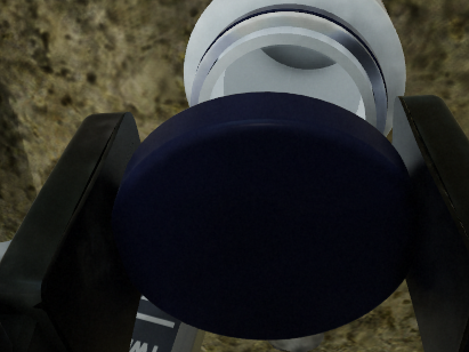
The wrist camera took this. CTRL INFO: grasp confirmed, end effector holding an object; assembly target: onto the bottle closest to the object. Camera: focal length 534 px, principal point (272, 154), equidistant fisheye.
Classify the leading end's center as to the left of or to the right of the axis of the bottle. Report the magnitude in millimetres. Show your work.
Leading end at (266, 219), bottle at (285, 121)
Gap along the axis ≈ 31.6 mm
Pushed straight on, it lands at (285, 121)
Its miss has a component of 0.2 px left
Scale that way ≈ 5.49 px/mm
Offset = 0.2 / 5.49 = 0.0 mm
Answer: 0.0 mm
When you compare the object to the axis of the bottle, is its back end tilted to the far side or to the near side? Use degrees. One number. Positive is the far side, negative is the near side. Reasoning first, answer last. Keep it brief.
If it were straight, the object would be seen about 35° from end-on
It's seen about 44° from end-on
Its back end leans 44 - 35 = 9° to the far side, so its leading end points to the near side
Answer: 9
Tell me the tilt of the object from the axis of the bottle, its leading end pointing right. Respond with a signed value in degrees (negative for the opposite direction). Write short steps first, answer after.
Leading end at (266, 219)
10 mm back along its center line: (266, 278)
If it were straight, that would be at (256, 268)
The difference has a component of 11.1 px right
At about 8.63 px/mm, that's 11.1 / 8.63 = 1.3 mm
Its back end leans asin(1.3 / 10) = 7° that way, so its leading end points left
Answer: -7
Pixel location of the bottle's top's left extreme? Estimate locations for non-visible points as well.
(196, 104)
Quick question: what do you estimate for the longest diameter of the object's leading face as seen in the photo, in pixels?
292 px
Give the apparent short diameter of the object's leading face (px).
217 px
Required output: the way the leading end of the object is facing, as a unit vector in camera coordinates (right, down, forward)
[-0.01, -0.60, 0.80]
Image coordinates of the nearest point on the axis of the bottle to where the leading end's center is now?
(266, 219)
